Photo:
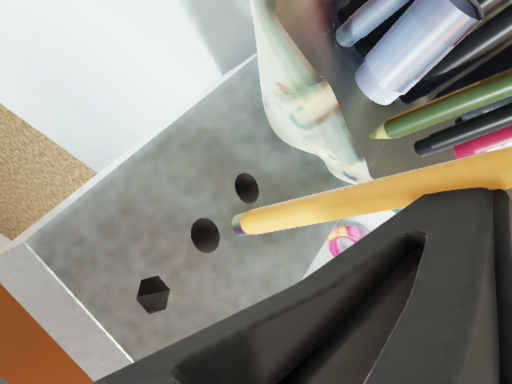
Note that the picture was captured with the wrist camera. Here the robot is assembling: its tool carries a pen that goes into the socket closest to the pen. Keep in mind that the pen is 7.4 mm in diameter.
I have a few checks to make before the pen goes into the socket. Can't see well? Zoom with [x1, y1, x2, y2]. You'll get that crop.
[150, 130, 330, 310]
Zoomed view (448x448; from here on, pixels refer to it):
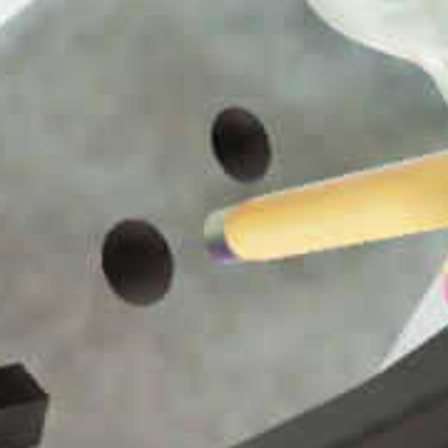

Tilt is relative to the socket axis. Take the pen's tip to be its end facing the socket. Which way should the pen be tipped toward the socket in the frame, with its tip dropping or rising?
dropping

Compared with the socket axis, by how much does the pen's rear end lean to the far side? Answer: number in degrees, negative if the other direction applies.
-5

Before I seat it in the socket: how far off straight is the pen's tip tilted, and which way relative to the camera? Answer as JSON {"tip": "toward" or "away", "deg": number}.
{"tip": "away", "deg": 5}
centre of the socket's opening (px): (138,262)
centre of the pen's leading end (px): (218,237)
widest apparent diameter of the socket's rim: 90 px
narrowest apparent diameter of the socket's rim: 70 px
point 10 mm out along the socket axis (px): (184,247)
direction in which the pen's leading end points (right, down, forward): [-0.63, 0.18, 0.76]
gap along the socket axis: 17.6 mm
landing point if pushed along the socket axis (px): (134,264)
